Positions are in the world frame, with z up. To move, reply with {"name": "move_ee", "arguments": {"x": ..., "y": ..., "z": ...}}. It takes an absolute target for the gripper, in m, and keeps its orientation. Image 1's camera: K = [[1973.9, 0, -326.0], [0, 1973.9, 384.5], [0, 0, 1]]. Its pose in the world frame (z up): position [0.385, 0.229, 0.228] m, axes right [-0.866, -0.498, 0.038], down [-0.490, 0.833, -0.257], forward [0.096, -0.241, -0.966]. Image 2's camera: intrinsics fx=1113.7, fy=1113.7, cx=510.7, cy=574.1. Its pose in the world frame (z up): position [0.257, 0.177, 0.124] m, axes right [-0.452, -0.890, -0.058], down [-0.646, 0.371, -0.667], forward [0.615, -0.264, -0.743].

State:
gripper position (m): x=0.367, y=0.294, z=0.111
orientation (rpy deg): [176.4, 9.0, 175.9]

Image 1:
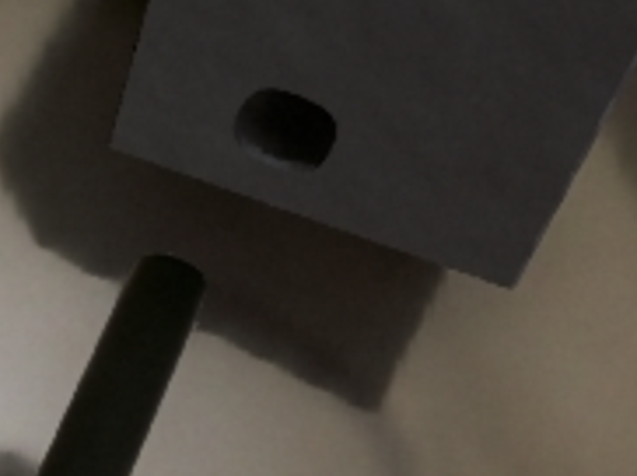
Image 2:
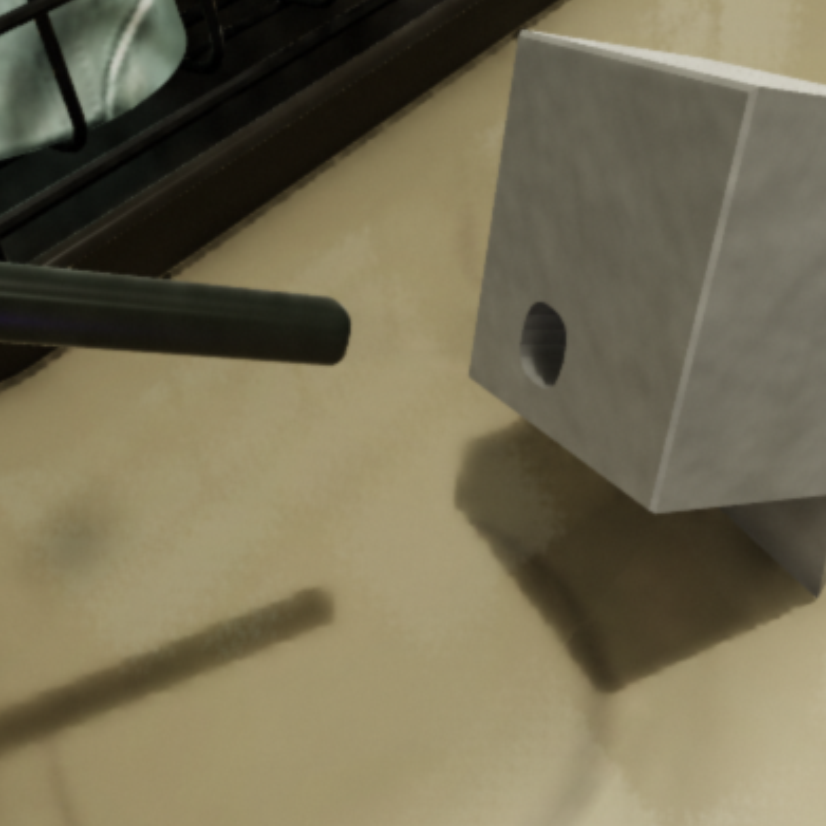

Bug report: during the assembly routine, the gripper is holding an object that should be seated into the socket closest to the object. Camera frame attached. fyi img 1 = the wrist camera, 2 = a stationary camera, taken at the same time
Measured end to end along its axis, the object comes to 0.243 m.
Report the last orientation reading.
[176.4, 9.0, 175.9]
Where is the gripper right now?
x=0.367, y=0.294, z=0.111
